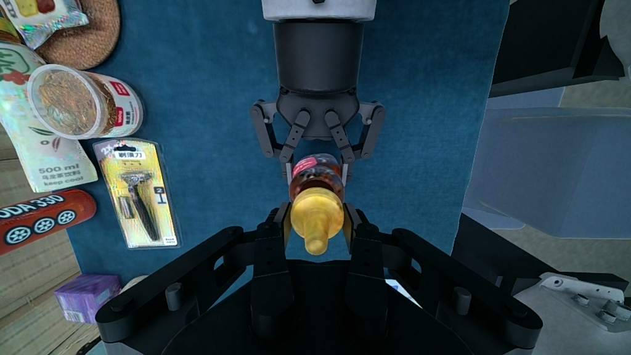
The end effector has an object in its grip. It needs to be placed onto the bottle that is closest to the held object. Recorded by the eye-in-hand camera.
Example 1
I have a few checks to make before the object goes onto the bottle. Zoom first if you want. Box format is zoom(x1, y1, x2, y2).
zoom(240, 140, 350, 250)
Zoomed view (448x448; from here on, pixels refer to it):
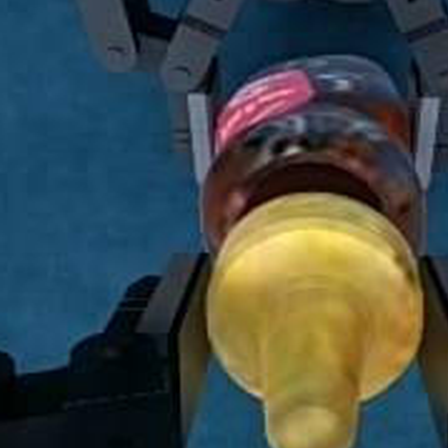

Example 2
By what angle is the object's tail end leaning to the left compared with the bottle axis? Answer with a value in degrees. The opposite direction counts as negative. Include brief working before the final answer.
Leading end at (314, 285)
30 mm back along its center line: (313, 369)
If it were straight, that would be at (314, 361)
The difference has a component of 1.4 px to the left
At about 5.95 px/mm, that's 1.4 / 5.95 = 0.2 mm
Its tail end leans asin(0.2 / 30) = 0° that way
Final answer: 0

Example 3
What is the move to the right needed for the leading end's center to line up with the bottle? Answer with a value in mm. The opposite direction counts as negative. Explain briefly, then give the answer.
Leading end at (314, 285), bottle at (312, 249)
Gap along the axis ≈ 19.2 mm
Pushed straight on, it lands at (314, 250)
Its miss has a component of 2.5 px to the right
Scale that way ≈ 4.39 px/mm
Offset = 2.5 / 4.39 = 0.6 mm
Final answer: -0.6

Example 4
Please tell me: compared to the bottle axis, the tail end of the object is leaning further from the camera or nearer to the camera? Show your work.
Leading end at (314, 285)
30 mm back along its center line: (313, 369)
If it were straight, that would be at (314, 361)
The difference has a component of 7.5 px further from the camera
At about 5.32 px/mm, that's 7.5 / 5.32 = 1.4 mm
Its tail end leans asin(1.4 / 30) = 3° that way, so its leading end points nearer to the camera
Final answer: Further

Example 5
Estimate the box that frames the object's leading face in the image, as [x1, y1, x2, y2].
[214, 190, 417, 373]

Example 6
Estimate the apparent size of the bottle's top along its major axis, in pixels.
160

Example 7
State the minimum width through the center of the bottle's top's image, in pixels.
147

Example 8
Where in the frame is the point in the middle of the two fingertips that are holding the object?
(314, 310)

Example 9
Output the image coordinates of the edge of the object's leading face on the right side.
(417, 286)

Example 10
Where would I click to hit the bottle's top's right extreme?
(393, 250)

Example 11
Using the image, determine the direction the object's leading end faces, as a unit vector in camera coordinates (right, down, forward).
[0.02, -0.31, 0.95]

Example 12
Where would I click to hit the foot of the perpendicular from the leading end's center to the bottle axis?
(312, 285)
